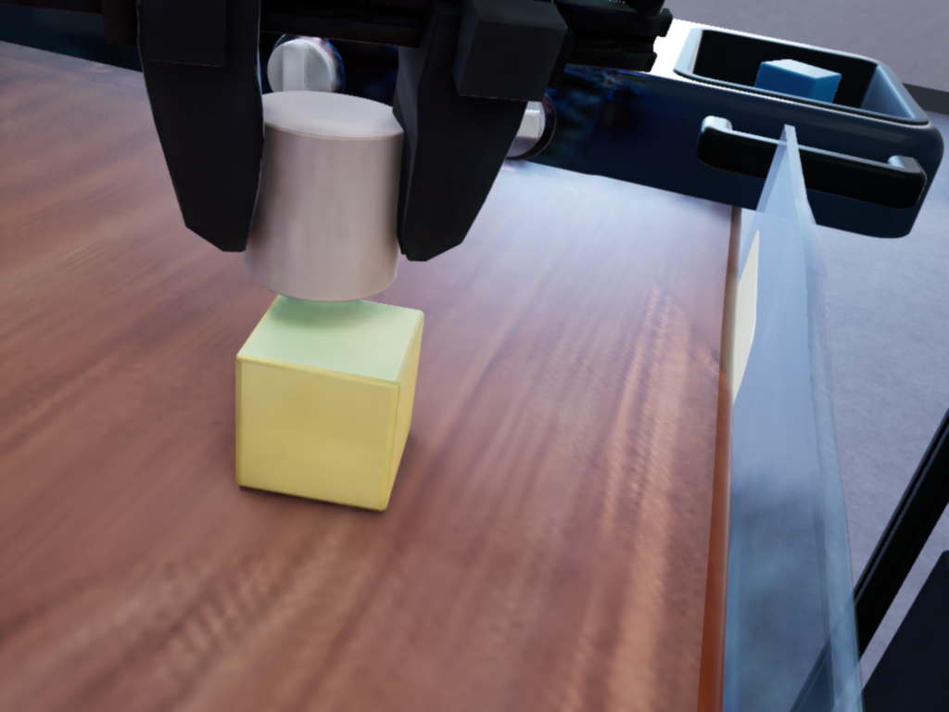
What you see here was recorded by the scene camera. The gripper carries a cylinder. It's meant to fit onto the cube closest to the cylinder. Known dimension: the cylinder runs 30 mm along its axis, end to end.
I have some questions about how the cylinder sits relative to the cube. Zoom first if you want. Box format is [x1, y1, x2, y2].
[100, 90, 500, 490]
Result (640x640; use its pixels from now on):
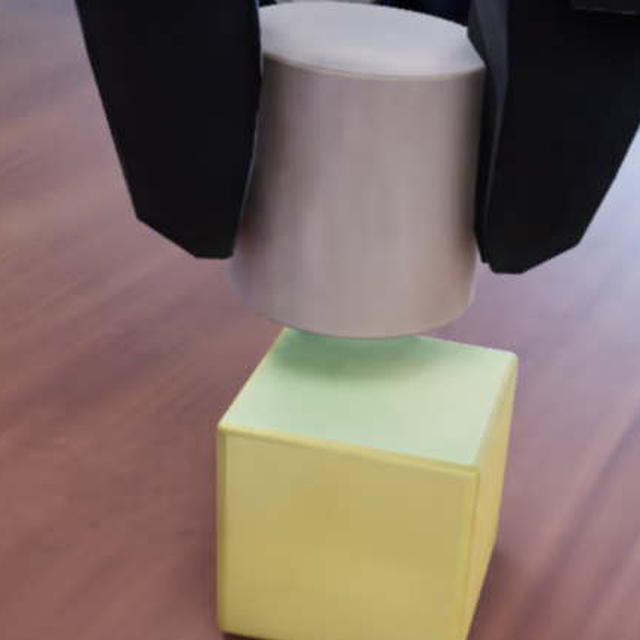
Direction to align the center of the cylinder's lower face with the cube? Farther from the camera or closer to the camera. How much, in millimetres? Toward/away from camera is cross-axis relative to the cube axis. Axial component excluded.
8.8 mm closer
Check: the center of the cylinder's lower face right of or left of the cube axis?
left
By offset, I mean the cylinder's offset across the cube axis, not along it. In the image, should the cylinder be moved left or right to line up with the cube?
Right
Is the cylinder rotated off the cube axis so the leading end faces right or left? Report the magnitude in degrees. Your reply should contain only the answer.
0.0 degrees
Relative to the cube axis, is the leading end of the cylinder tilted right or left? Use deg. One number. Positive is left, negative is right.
0.0
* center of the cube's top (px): (378, 385)
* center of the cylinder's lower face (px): (353, 285)
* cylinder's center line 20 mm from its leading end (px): (362, 125)
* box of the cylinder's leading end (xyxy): [229, 237, 472, 340]
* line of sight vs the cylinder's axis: 65.0 degrees
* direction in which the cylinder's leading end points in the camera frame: [-0.14, 0.86, 0.49]
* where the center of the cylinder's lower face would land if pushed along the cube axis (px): (349, 347)
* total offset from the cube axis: 9.6 mm
